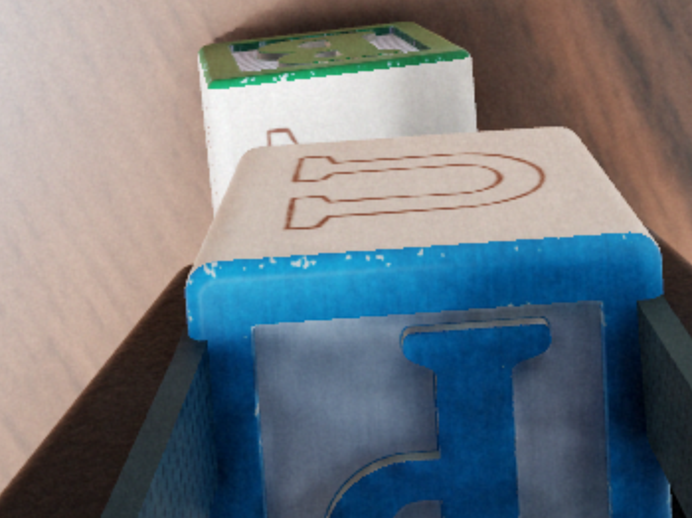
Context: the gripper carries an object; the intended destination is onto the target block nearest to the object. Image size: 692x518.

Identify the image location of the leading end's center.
(418, 298)
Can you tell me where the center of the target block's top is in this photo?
(356, 197)
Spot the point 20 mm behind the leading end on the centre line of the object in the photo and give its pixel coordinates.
(429, 403)
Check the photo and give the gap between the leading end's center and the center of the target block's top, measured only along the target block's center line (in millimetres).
27.6
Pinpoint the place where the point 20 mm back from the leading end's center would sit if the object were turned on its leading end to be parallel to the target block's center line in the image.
(480, 394)
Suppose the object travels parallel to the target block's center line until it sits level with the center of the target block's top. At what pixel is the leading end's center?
(363, 212)
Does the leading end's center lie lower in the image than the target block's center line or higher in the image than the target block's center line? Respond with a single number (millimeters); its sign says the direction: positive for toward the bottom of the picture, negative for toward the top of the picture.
1.8
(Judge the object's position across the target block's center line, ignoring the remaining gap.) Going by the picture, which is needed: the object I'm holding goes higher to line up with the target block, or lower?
higher
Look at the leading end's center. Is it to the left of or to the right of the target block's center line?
right
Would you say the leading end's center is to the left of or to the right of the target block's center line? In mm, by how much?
0.8 mm right
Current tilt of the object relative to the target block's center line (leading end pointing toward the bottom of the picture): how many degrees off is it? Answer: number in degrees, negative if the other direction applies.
-1.2
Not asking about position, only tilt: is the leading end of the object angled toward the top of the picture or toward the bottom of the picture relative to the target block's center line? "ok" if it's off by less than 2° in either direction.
ok
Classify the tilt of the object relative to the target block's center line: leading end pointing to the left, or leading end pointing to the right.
right
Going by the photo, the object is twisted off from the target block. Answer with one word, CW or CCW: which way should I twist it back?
CCW
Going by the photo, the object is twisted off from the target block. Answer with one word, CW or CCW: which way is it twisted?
CW
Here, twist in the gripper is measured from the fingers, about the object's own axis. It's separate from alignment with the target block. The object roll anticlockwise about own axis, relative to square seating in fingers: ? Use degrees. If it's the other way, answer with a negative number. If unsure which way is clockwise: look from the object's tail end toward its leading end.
-1.2
